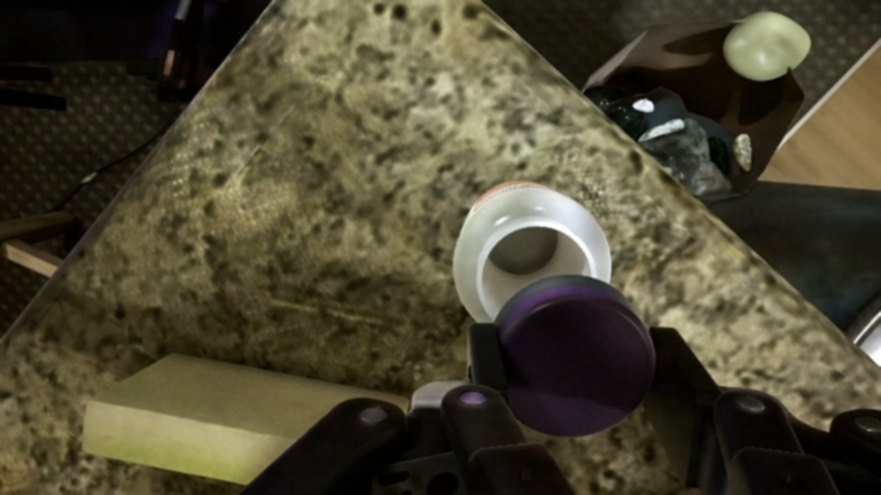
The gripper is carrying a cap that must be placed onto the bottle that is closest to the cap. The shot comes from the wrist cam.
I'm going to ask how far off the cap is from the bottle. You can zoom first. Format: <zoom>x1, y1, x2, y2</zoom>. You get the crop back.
<zoom>390, 160, 720, 490</zoom>
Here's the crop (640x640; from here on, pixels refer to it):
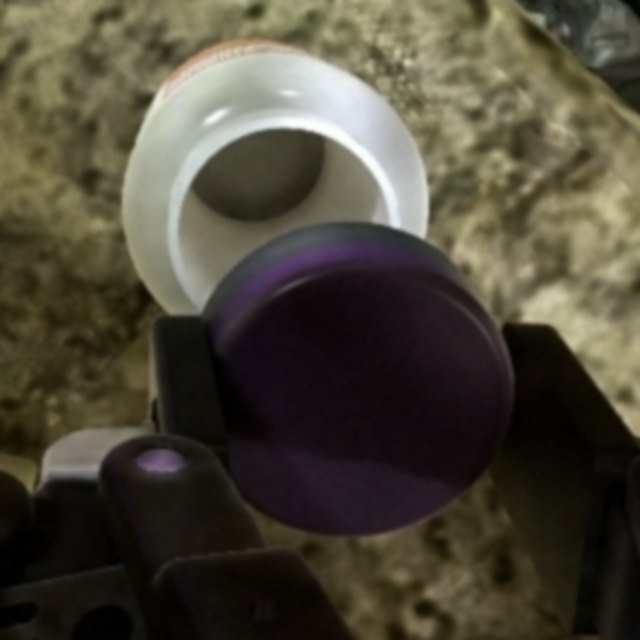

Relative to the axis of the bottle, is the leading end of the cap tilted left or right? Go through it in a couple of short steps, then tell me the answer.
Leading end at [338, 356]
10 mm back along its center line: [352, 394]
If it were straight, that would be at [347, 378]
The difference has a component of 5.7 px right
At about 8.02 px/mm, that's 5.7 / 8.02 = 0.7 mm
Its rear end leans asin(0.7 / 10) = 4° that way, so its leading end points left
Answer: left

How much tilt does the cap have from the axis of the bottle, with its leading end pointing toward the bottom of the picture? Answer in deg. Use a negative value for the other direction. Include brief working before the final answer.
Leading end at [338, 356]
10 mm back along its center line: [352, 394]
If it were straight, that would be at [347, 378]
The difference has a component of 16.2 px toward the bottom of the picture
At about 7.69 px/mm, that's 16.2 / 7.69 = 2.1 mm
Its rear end leans asin(2.1 / 10) = 12° that way, so its leading end points toward the top of the picture
Answer: -12

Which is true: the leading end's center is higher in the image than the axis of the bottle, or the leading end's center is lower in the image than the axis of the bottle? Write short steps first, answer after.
Leading end at [338, 356], bottle at [283, 232]
Gap along the axis ≈ 18.7 mm
Pushed straight on, it lands at [324, 321]
Its miss has a component of 88.6 px toward the bottom of the picture
Scale that way ≈ 6.65 px/mm
Offset = 88.6 / 6.65 = 13.3 mm
Answer: lower
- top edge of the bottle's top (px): [285, 115]
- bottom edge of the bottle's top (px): [281, 346]
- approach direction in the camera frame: [0.07, -0.13, 0.99]
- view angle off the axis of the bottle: 11°
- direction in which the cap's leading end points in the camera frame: [0.00, -0.34, 0.94]
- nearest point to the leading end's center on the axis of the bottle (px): [293, 258]
